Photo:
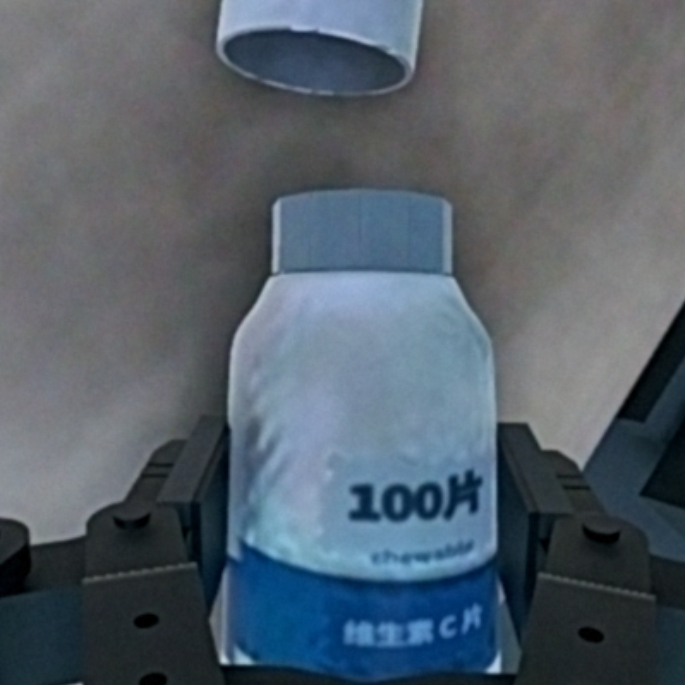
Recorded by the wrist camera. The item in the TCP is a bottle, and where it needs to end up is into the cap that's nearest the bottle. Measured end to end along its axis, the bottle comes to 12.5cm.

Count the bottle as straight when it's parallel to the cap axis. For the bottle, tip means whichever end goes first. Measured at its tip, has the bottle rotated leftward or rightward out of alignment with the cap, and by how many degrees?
Leftward, 6.7°

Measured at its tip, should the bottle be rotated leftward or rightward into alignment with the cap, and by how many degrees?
Rightward, 6.7°

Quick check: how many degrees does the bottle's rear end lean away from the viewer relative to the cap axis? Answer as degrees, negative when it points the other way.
-1.1
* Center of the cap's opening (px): (314, 64)
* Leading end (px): (361, 205)
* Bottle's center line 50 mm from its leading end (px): (360, 475)
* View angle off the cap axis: 72.3°
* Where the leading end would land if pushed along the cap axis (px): (378, 74)
